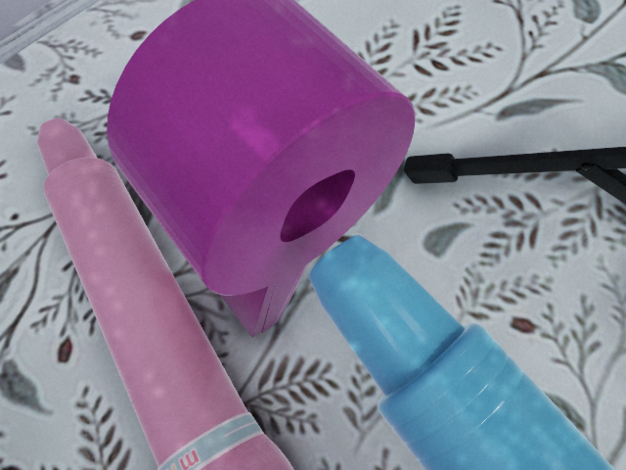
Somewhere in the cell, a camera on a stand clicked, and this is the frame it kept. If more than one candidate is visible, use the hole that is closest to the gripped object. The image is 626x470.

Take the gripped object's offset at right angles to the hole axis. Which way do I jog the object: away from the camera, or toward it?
away

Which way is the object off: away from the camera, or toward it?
toward

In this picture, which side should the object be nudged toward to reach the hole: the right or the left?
It should be nudged toward the right.

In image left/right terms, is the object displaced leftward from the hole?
Yes

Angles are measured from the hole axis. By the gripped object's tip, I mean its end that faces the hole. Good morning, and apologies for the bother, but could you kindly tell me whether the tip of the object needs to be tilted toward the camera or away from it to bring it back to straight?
Away

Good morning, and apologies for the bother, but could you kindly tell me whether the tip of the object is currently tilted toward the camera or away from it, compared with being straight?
Toward
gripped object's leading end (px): (333, 254)
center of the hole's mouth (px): (317, 207)
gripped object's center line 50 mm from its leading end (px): (468, 413)
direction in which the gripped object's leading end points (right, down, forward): [-0.63, -0.74, 0.25]
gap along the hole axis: 15.2 mm
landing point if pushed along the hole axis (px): (297, 215)
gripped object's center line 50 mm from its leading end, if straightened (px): (474, 413)
